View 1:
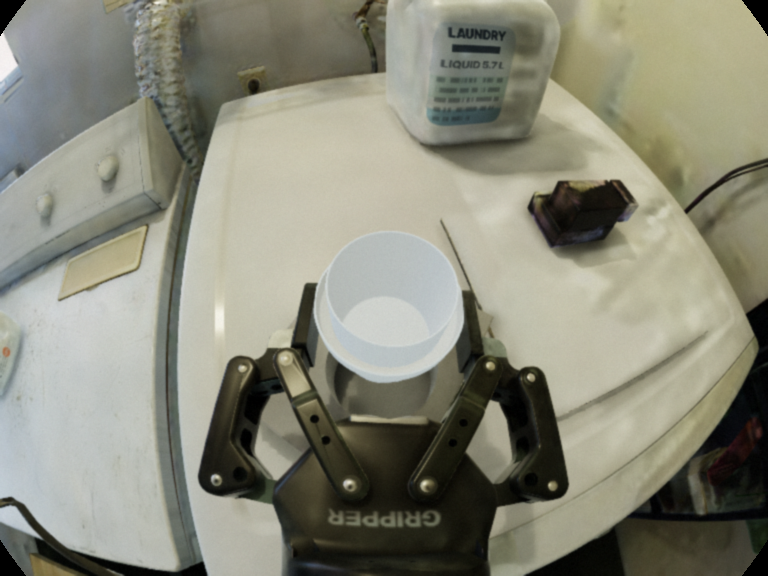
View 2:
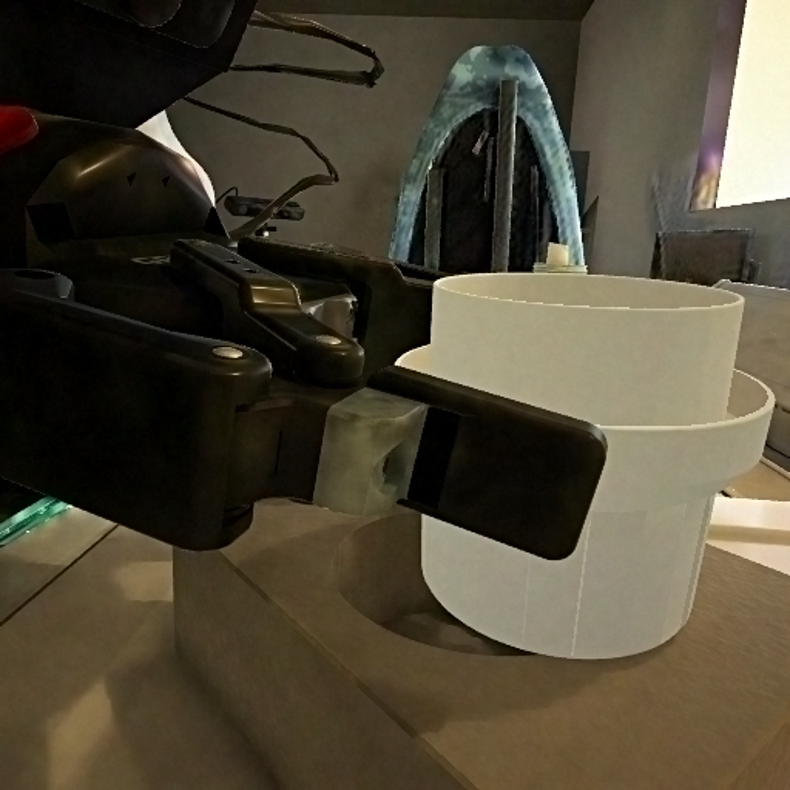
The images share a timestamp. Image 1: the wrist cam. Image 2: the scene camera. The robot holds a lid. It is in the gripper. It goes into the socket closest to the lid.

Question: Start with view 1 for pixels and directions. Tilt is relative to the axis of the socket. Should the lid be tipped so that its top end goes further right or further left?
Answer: left
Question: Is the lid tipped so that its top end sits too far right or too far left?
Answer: right
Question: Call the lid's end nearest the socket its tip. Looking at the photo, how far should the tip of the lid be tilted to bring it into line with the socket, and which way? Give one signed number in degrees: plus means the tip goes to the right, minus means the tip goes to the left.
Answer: 4°
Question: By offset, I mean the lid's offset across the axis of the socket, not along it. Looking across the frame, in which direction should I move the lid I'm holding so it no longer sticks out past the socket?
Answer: To the left.
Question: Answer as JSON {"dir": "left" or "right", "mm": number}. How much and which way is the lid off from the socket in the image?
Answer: {"dir": "right", "mm": 3}
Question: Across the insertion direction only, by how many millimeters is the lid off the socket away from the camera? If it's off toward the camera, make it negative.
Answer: +18 mm
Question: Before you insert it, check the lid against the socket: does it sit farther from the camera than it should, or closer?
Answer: Farther
